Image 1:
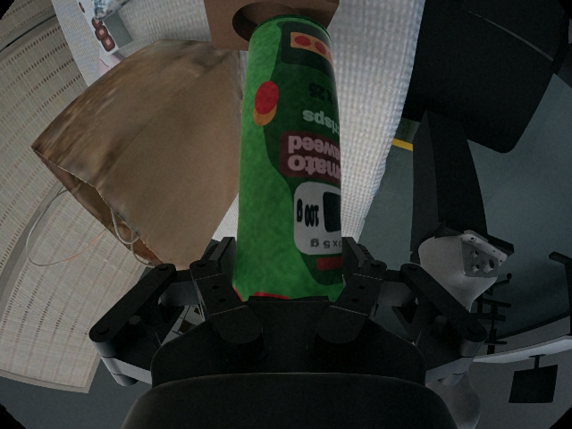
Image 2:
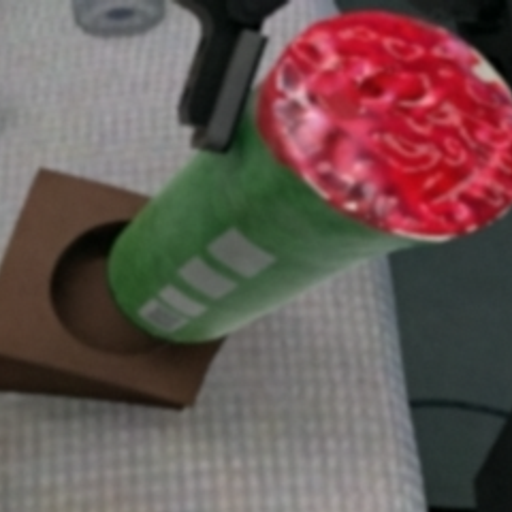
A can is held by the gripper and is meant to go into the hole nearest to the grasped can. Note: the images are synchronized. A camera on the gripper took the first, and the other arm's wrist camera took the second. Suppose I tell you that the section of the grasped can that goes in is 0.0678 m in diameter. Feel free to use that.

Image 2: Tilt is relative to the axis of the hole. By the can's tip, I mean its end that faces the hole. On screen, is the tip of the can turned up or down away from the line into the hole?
down

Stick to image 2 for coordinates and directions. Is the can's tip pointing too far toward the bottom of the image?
Yes

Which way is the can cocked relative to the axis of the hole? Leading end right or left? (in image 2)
Left

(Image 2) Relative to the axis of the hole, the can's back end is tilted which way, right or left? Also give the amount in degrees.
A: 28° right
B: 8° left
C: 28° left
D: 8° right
D

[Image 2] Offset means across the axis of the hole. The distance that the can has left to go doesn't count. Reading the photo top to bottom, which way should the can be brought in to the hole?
Toward the bottom

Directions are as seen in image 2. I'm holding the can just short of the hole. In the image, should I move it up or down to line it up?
down
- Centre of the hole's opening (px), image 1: x=269, y=27
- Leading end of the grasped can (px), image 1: x=290, y=43
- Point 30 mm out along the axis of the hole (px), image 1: x=264, y=51
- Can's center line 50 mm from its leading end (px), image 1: x=289, y=87
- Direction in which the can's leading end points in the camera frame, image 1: [0.01, -0.99, 0.11]
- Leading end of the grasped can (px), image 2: x=183, y=276
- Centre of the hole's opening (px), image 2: x=127, y=287
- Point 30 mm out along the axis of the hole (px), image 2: x=132, y=280
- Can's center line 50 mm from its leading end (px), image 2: x=217, y=249
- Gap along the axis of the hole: 23.4 mm
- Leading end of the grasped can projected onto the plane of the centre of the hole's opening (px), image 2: x=176, y=281
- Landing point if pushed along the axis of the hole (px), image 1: x=293, y=24
